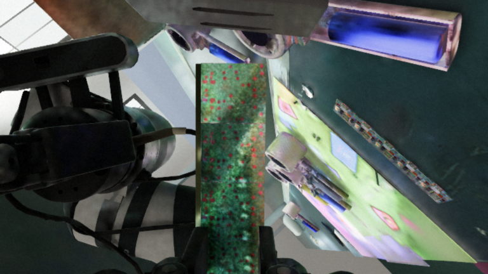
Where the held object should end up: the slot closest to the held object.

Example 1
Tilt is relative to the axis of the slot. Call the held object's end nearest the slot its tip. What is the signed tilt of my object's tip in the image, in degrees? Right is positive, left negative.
-6°
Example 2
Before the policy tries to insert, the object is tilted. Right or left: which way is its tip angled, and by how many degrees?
Left, 6 degrees
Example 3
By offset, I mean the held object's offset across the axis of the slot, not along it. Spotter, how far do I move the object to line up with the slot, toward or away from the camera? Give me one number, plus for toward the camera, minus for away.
-3.0 mm
